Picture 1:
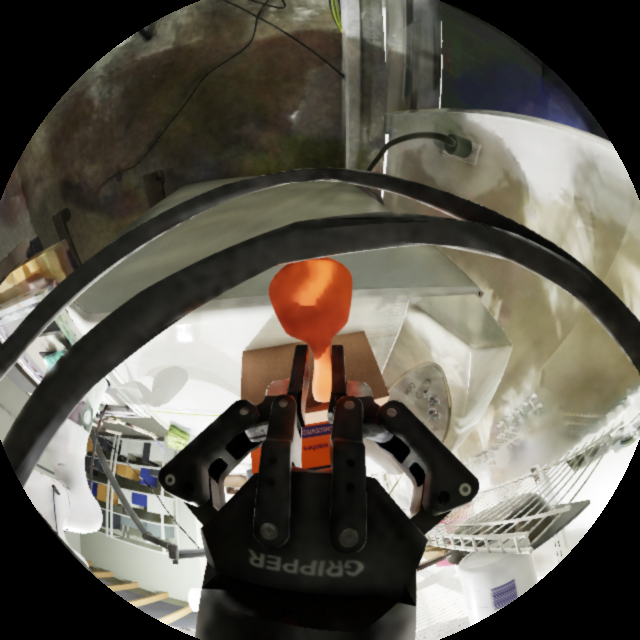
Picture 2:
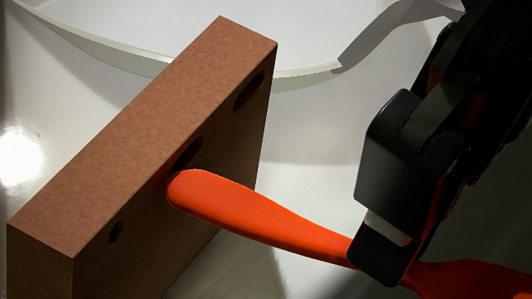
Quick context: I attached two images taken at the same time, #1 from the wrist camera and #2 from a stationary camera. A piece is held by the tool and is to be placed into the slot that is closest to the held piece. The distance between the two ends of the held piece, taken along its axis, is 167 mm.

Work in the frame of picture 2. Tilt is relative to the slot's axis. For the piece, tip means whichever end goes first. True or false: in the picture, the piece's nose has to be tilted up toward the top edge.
True

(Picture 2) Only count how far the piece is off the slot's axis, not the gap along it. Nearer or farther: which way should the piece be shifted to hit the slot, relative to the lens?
Farther

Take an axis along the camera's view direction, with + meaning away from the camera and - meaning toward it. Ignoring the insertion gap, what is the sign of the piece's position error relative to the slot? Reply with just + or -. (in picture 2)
-

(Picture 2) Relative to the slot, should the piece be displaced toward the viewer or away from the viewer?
Away from the viewer

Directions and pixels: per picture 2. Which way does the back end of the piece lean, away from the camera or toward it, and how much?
Toward the camera, 6 degrees.

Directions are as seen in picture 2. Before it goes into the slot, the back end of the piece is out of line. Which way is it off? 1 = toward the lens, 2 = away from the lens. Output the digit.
1

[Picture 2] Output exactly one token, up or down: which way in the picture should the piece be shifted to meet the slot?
up
